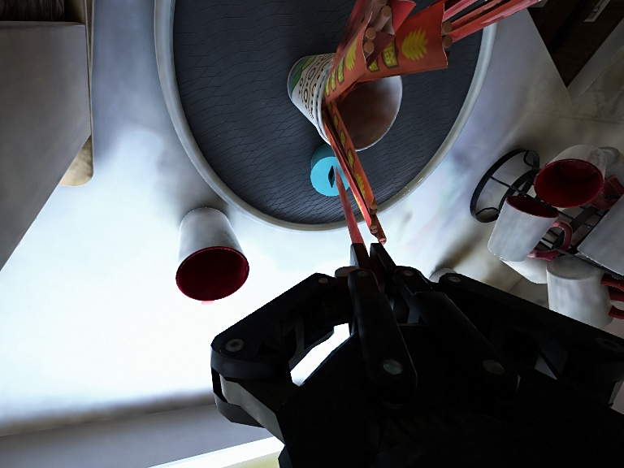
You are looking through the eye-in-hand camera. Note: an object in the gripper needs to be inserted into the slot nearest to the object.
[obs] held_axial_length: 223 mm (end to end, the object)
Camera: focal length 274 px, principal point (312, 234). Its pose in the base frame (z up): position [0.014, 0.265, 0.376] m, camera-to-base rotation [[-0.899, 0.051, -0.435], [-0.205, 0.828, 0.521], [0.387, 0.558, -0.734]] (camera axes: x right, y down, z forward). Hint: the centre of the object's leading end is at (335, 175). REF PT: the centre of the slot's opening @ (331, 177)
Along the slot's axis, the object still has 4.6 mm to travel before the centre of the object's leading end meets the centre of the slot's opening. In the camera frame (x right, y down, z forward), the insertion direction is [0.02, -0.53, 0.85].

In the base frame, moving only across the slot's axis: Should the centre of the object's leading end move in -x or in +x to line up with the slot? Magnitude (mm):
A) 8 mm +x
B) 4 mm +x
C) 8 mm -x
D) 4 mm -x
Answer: B
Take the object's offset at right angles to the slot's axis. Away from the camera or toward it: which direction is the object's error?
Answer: Toward the camera.
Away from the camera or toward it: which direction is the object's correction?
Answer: Away from the camera.
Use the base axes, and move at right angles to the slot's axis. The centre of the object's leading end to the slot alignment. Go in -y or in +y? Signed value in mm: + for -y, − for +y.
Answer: -5
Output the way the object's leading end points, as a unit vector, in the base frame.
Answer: [-0.39, 0.06, -0.92]
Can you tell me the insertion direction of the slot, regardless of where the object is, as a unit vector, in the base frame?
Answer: [-0.42, 0.00, -0.91]
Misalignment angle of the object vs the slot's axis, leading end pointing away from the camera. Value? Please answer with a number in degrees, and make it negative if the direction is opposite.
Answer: 3
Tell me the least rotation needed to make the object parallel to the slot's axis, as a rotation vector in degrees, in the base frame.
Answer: [-3, 2, 2]
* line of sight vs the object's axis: 18°
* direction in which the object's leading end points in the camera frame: [-0.01, -0.48, 0.88]
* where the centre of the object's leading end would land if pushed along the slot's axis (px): (335, 174)
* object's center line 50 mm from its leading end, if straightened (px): (338, 190)
